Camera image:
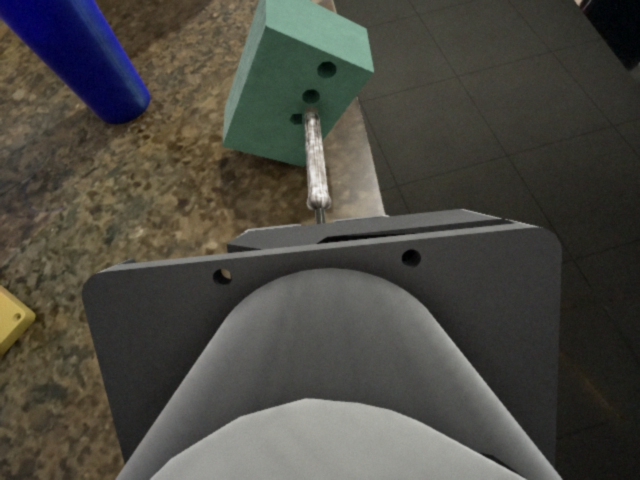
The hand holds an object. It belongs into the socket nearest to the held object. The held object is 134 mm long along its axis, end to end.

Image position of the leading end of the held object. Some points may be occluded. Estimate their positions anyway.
[310, 110]
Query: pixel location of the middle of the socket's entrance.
[311, 96]
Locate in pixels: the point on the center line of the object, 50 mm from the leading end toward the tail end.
[316, 175]
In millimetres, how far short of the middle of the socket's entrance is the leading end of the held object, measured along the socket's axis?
4 mm
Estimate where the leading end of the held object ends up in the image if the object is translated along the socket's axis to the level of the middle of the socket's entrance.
[310, 105]
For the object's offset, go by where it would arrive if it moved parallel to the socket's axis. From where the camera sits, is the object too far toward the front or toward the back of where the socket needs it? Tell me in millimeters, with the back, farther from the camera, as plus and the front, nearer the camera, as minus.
+7 mm
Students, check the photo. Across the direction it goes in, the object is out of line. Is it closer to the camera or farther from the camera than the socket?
Farther
